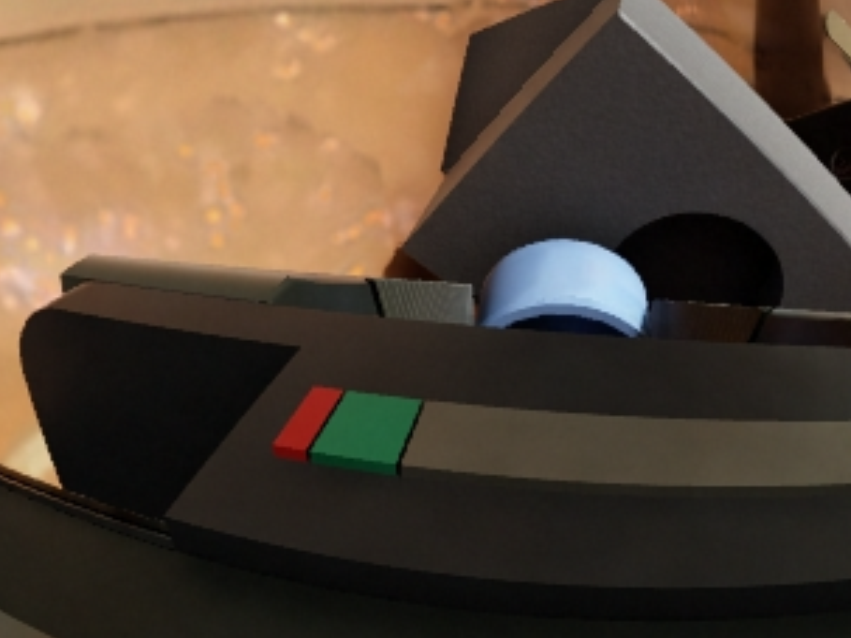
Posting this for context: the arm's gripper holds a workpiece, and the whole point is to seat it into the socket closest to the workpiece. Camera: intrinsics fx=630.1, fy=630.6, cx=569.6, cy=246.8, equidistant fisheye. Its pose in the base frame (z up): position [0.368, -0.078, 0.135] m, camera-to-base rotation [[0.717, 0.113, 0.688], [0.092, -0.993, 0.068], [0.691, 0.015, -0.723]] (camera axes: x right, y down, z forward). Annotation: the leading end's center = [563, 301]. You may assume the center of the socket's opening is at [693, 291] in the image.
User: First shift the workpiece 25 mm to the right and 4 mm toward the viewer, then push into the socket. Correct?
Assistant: Not yet. Swing the workpiece's back end 7° to the left, pivoting on its leading end. Then make that move, and guide it straight in.
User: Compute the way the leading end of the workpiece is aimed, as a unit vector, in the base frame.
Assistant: [0.50, 0.64, -0.58]
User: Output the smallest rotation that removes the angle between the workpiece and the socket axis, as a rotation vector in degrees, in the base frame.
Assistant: [2, -5, -4]
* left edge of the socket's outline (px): [601, 282]
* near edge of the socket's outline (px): [707, 212]
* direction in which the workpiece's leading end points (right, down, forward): [0.02, -0.59, 0.81]
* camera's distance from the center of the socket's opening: 12.2 cm
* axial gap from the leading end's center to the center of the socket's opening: 2 mm
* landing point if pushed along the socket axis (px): [565, 294]
